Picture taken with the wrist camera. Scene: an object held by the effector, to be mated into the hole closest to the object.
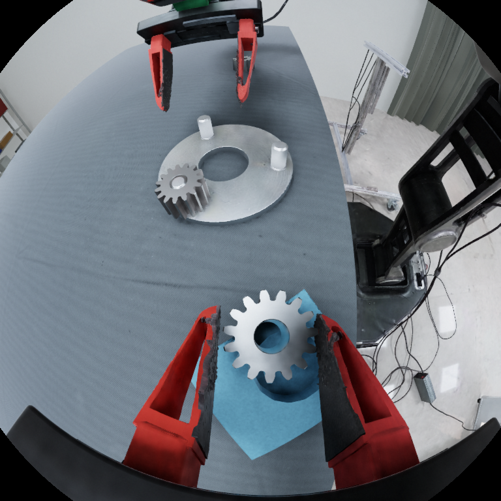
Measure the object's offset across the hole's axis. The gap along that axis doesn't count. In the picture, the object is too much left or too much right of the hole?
Too much left
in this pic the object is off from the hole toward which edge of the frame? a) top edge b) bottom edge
a
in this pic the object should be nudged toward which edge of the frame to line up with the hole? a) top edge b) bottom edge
b
